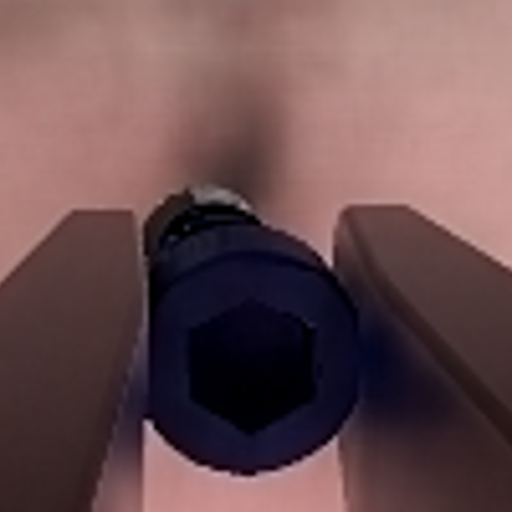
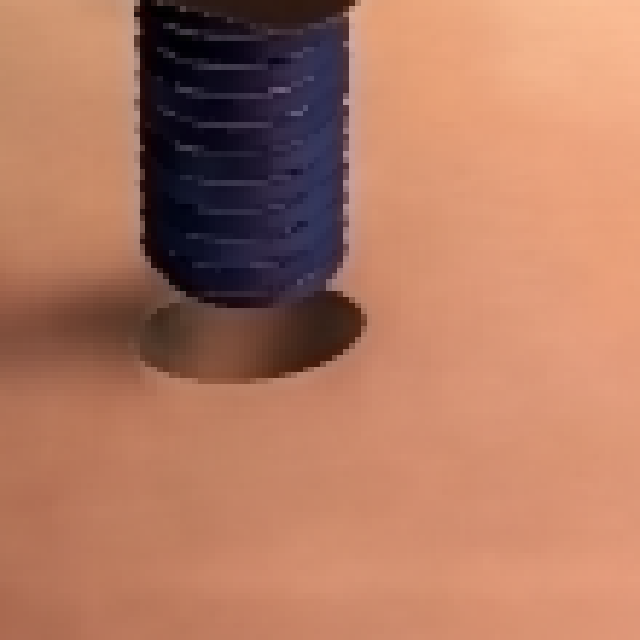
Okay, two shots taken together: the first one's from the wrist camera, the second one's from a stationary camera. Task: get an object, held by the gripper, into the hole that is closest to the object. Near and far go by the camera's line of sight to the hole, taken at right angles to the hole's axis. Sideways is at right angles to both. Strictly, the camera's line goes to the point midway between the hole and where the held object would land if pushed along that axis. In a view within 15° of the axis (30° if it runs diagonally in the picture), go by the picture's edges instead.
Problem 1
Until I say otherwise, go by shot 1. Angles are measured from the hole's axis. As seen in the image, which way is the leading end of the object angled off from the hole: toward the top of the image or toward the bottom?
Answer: top

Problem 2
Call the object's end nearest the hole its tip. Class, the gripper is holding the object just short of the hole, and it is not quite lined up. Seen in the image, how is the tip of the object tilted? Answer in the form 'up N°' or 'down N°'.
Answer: up 9°

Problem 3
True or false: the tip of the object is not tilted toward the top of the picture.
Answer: False

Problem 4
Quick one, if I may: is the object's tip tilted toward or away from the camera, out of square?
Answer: Away

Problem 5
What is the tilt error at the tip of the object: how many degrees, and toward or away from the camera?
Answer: 10° away from the camera
